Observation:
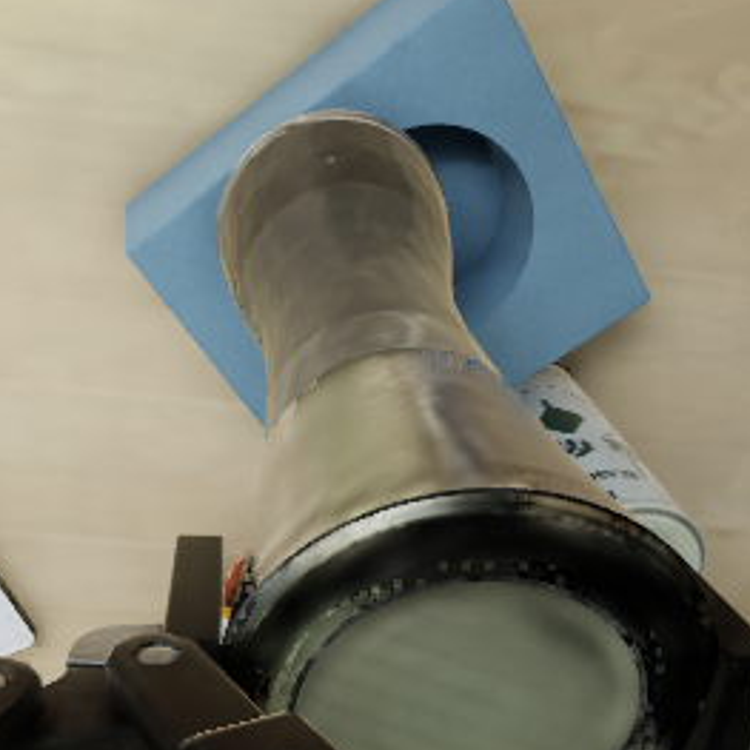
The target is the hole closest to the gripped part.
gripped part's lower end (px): (330, 234)
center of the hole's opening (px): (425, 242)
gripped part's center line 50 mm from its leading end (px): (348, 302)
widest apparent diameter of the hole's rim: 233 px
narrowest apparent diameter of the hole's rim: 205 px
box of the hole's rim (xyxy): [316, 124, 533, 346]
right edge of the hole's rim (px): (533, 240)
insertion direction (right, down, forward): [-0.06, -0.58, 0.81]
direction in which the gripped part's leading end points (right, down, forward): [0.01, -0.60, 0.80]
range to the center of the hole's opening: 32.6 cm
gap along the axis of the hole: 15.7 mm
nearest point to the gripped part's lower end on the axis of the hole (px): (438, 259)
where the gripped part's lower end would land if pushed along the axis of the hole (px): (322, 217)
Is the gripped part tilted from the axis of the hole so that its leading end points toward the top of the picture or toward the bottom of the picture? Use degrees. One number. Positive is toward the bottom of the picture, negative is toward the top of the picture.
-1
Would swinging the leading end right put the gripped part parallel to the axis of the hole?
no
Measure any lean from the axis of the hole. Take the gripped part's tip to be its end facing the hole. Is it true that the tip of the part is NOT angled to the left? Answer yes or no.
yes
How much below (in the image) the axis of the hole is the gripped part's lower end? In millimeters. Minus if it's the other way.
-7.5
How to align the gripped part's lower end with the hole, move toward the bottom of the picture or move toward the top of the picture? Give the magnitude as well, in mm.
down, 7.5 mm
